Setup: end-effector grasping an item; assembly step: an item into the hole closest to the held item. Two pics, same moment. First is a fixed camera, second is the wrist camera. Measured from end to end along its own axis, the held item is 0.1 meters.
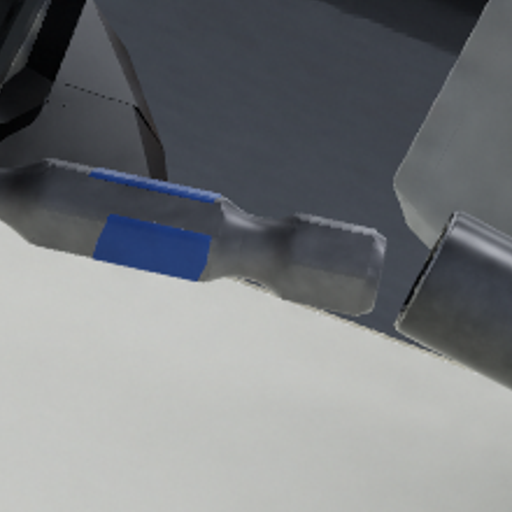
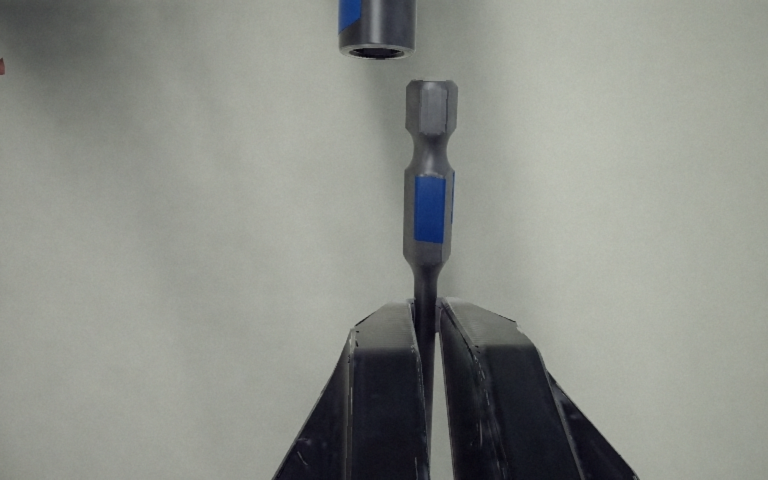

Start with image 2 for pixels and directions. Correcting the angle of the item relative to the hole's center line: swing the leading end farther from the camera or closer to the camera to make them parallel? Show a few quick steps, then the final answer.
If it were straight, the item would be seen about 82° from end-on
It's seen about 97° from end-on
Its tail end leans 97 - 82 = 15° farther from the camera, so its leading end points closer to the camera
=> farther

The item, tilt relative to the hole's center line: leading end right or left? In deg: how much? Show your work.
Leading end at (432, 78)
30 mm back along its center line: (425, 282)
If it were straight, that would be at (425, 298)
The difference has a component of 1.7 px right
At about 6.94 px/mm, that's 1.7 / 6.94 = 0.2 mm
Its tail end leans asin(0.2 / 30) = 0° that way
=> 0 degrees

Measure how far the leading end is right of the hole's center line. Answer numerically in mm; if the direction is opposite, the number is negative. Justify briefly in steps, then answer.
Leading end at (432, 78), hole at (376, 53)
Gap along the axis ≈ 2.9 mm
Pushed straight in, it lands at (433, 56)
Its miss has a component of 56.2 px right
Scale that way ≈ 7.48 px/mm
Offset = 56.2 / 7.48 = 7.5 mm
=> 7.5

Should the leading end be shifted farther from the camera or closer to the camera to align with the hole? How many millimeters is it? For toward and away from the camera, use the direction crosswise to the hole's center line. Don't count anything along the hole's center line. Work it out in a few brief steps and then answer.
Image 2: leading end at (432, 78), hole at (376, 53)
Image 1: leading end at (380, 275), hole at (424, 268)
Let g be the gap along the axis, d the offset away from image 2's camera, and s the offset to the right in image 2
s ≈ 7.5 mm
In image 2 it looks 3.1 mm out along the axis: 0.98 g + 0.17 d - 0.01 s = 3.1
In image 1 it looks 2.0 mm across the axis (down is positive): 1.0 d + 0.04 s = 2.0
Solving: g = 2.9 mm, d = 1.7 mm
=> closer, 1.7 mm
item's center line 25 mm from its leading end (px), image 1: (50, 203)
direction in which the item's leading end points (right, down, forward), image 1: [0.97, 0.21, 0.10]
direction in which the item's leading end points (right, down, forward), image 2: [0.01, -0.94, -0.34]
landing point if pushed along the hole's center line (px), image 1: (415, 293)
